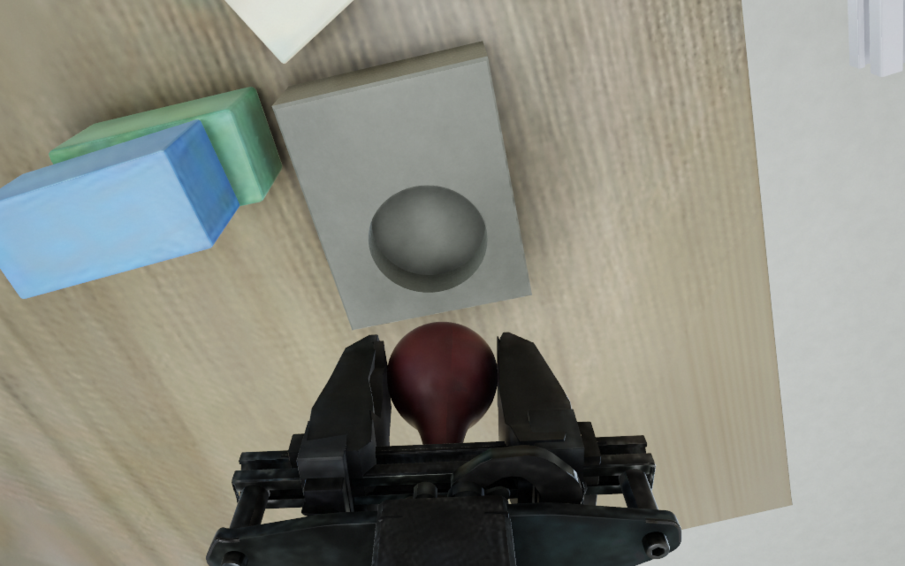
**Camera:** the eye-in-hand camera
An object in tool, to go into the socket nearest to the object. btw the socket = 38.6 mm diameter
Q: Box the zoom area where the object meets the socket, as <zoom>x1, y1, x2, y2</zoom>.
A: <zoom>280, 60, 730, 510</zoom>
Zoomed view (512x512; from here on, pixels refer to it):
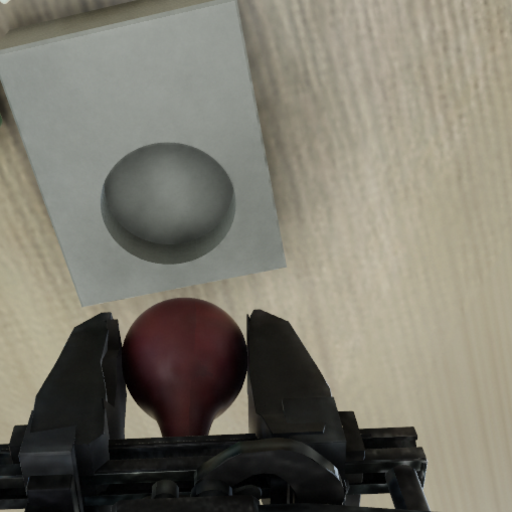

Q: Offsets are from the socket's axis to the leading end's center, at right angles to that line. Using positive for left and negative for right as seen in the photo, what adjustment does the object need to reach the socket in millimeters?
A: +5 mm

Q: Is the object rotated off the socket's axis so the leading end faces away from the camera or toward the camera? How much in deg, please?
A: 7° toward

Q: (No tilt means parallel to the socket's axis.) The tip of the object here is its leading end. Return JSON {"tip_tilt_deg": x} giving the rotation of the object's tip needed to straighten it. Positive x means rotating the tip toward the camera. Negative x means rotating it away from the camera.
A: {"tip_tilt_deg": -7}

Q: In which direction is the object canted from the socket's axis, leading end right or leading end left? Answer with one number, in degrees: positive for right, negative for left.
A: 0

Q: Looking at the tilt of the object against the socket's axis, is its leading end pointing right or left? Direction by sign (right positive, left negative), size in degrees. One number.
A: 0

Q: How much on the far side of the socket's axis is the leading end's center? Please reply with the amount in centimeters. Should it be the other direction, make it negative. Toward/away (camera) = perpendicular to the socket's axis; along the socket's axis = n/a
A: 2.6

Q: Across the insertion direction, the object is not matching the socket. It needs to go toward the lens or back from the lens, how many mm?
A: Toward the lens, 26 mm.

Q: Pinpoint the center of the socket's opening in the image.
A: (168, 206)

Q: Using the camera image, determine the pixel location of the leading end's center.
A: (184, 336)

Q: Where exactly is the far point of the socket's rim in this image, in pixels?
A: (167, 264)

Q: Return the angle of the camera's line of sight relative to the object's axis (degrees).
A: 43

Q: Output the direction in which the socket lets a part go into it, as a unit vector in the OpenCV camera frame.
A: [-0.02, -0.50, 0.87]

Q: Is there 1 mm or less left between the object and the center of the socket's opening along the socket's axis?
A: no

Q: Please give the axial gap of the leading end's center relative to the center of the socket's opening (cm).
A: 2.8

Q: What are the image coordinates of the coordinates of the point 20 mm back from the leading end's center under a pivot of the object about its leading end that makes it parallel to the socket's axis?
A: (184, 384)

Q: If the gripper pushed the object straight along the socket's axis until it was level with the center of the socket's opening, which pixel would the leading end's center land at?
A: (184, 282)

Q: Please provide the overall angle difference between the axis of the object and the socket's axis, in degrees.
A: 7
